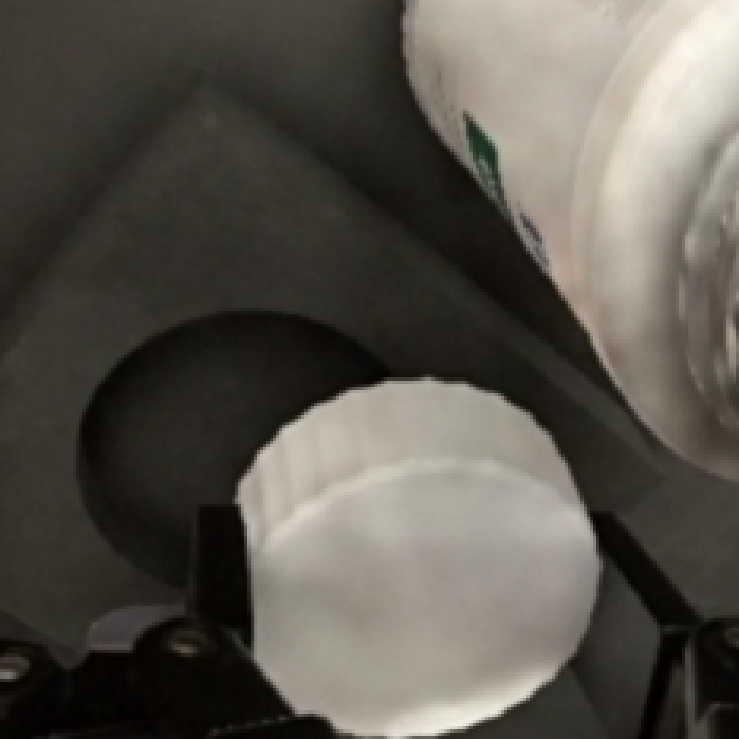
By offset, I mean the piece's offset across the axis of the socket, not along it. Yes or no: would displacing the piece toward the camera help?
Yes
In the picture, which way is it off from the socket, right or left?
right
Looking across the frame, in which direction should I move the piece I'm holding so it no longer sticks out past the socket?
To the left.
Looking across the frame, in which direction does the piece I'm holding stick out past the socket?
To the right.
